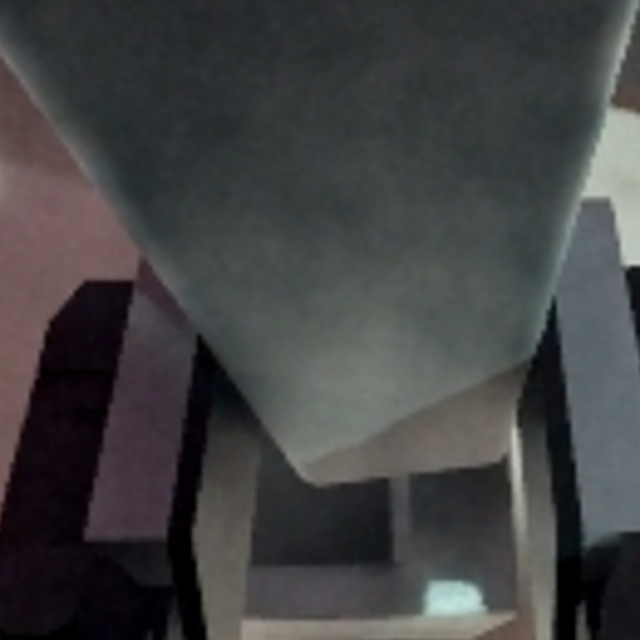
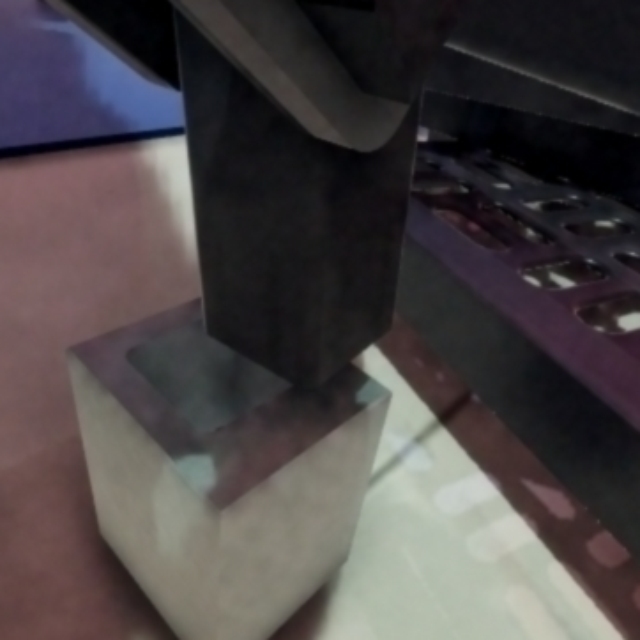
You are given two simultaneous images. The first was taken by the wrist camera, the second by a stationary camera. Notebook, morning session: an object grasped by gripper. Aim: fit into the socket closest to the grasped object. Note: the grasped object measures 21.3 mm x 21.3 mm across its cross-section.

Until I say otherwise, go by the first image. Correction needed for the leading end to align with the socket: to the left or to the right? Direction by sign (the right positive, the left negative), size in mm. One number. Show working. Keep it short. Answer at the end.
Leading end at (392,370), socket at (301,459)
Gap along the axis ≈ 8.9 mm
Pushed straight in, it lands at (387,387)
Its miss has a component of 85.5 px to the right
Scale that way ≈ 9.54 px/mm
Offset = 85.5 / 9.54 = 9.0 mm
=> -9.0
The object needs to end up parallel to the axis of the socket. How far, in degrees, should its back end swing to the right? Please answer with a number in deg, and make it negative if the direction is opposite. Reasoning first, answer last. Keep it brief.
Leading end at (392,370)
50 mm back along its center line: (373,255)
If it were straight, that would be at (434,234)
The difference has a component of 60.6 px to the left
At about 13.7 px/mm, that's 60.6 / 13.7 = 4.4 mm
Its back end leans asin(4.4 / 50) = 5° that way, so its leading end points to the right
=> +5
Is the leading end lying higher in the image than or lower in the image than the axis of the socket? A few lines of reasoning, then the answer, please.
Leading end at (392,370), socket at (301,459)
Gap along the axis ≈ 8.9 mm
Pushed straight in, it lands at (387,387)
Its miss has a component of 72.2 px toward the top of the picture
Scale that way ≈ 9.41 px/mm
Offset = 72.2 / 9.41 = 7.7 mm
=> higher
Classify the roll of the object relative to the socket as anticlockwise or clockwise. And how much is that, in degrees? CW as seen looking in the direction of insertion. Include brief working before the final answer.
Across its leading end, its midline runs from (287,383) to (498,356)
Matched to the socket, that would run from (286,374) to (498,366)
So it's rolled about 5° anticlockwise
=> anticlockwise, 5°
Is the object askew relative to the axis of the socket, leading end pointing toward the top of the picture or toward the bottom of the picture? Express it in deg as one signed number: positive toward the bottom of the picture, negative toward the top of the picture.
-2
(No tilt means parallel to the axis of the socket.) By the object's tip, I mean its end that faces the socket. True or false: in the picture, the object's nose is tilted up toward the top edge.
True
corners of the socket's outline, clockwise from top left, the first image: (193,356), (404,352), (412,563), (196,568)
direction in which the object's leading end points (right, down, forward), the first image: [0.06, 0.14, 0.99]
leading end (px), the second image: (301,328)
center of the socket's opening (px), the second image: (222,361)
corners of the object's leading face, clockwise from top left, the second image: (198,331), (295,279), (398,325), (309,395)
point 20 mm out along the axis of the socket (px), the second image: (224,251)
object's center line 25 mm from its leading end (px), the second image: (304,165)
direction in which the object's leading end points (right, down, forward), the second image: [-0.07, 0.84, 0.53]
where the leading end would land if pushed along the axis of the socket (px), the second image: (295,372)
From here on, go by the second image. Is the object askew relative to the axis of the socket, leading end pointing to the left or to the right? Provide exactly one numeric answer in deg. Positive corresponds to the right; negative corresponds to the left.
+5
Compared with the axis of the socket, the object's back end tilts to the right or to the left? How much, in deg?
left, 5°
